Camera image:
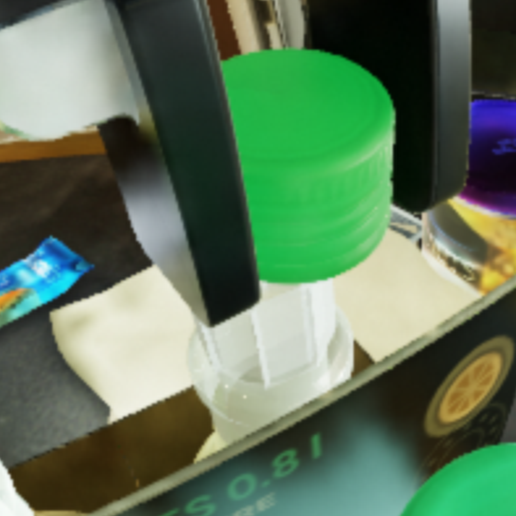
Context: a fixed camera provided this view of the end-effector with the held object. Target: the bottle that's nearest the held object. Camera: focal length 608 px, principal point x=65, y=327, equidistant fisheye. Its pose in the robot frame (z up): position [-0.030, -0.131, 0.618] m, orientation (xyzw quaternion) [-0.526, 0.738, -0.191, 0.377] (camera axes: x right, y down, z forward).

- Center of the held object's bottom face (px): x=291, y=215
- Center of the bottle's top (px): x=252, y=258
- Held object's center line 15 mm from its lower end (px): x=283, y=120
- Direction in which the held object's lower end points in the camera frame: [0.31, 0.57, 0.76]
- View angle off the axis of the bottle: 50°
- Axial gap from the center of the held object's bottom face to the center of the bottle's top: 3.6 mm
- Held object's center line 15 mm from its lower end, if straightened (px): x=271, y=111
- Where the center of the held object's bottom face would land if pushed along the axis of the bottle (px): x=294, y=237

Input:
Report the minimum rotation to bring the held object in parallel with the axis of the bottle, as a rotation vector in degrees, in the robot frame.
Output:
[-1, 9, 0]

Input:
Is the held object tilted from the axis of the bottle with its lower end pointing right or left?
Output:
Left

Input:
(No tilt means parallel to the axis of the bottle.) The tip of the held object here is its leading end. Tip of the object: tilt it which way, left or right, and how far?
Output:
4° to the right

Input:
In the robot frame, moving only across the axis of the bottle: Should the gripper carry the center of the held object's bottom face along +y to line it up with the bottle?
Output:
Yes

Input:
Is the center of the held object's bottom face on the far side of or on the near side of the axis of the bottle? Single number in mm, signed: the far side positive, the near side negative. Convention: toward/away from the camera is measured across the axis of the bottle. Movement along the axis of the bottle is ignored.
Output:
2.8

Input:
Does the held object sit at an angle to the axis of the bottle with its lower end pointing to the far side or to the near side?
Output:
Far side

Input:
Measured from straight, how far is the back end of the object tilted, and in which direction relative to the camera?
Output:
9°, toward the camera

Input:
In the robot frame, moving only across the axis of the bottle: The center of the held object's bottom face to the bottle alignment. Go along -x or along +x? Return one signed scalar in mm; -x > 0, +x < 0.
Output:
0.7
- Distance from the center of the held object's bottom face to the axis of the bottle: 6.7 mm
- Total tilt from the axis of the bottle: 9°
